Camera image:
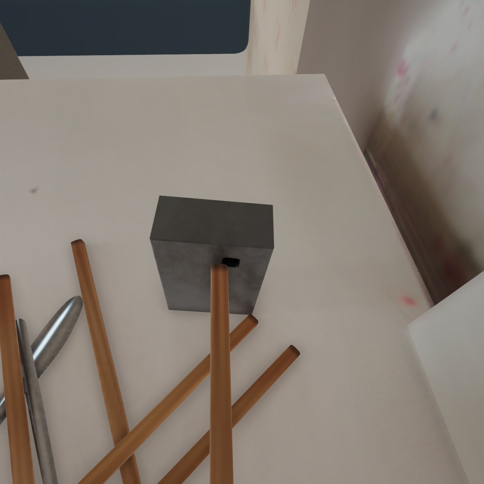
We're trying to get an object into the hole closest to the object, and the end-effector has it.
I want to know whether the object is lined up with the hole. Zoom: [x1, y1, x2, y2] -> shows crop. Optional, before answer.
[170, 240, 270, 340]
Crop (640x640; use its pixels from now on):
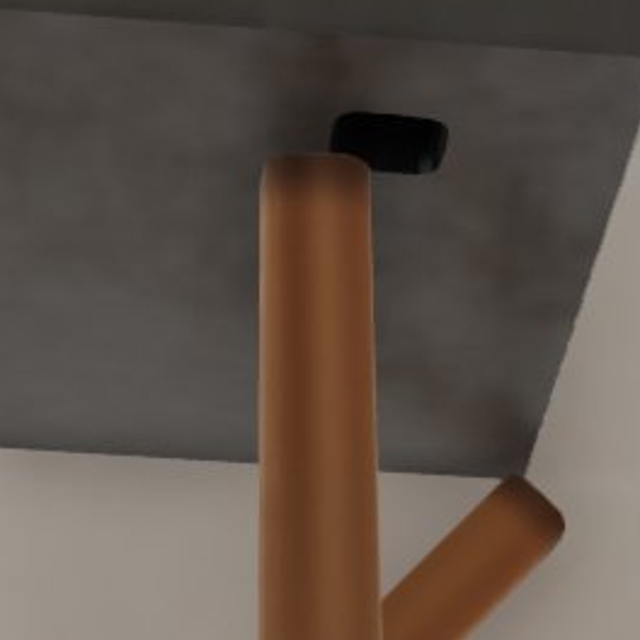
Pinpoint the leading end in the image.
x=314, y=172
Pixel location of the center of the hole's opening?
x=388, y=143
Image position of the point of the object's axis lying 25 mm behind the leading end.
x=317, y=518
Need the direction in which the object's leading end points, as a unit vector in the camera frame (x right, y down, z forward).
[-0.05, -0.85, 0.52]
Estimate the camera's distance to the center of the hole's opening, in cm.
14.6 cm
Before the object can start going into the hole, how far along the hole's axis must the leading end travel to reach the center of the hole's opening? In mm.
2.2 mm
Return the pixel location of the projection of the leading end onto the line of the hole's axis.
x=386, y=171
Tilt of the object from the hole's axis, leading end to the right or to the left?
Left
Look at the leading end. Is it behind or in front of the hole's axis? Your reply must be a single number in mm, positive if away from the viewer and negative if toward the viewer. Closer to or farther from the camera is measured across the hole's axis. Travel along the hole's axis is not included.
+0.9
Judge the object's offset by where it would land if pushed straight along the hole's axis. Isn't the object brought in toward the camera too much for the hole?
No
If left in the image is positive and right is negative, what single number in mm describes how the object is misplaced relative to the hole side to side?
+5.1 mm
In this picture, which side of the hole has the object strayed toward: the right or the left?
It has strayed toward the left.
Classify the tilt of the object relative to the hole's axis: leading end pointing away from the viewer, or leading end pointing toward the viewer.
Toward
